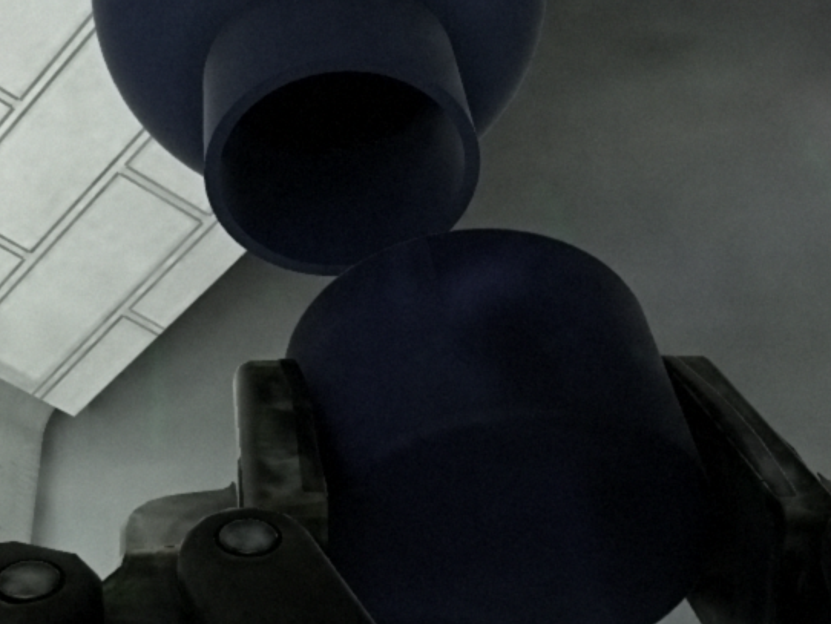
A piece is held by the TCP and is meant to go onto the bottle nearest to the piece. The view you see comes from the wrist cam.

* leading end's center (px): (463, 361)
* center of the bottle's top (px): (341, 173)
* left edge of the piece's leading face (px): (285, 388)
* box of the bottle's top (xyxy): [205, 59, 479, 275]
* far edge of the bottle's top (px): (361, 275)
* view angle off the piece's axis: 46.7°
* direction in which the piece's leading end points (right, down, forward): [0.01, -0.56, 0.83]
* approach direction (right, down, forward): [0.02, -0.56, 0.83]
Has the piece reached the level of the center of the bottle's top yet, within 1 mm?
no
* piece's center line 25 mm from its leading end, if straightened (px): (500, 536)
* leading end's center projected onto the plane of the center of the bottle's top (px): (429, 205)
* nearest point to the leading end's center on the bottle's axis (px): (362, 326)
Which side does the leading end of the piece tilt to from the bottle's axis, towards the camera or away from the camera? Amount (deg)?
towards, 0.5°
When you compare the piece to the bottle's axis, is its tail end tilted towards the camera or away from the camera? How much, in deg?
away, 0.5°
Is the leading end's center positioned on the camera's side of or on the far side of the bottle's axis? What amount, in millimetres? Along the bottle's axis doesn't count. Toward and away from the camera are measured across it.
far side, 8 mm
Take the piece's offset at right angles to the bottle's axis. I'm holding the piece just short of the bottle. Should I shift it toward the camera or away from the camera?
I should shift it toward the camera.
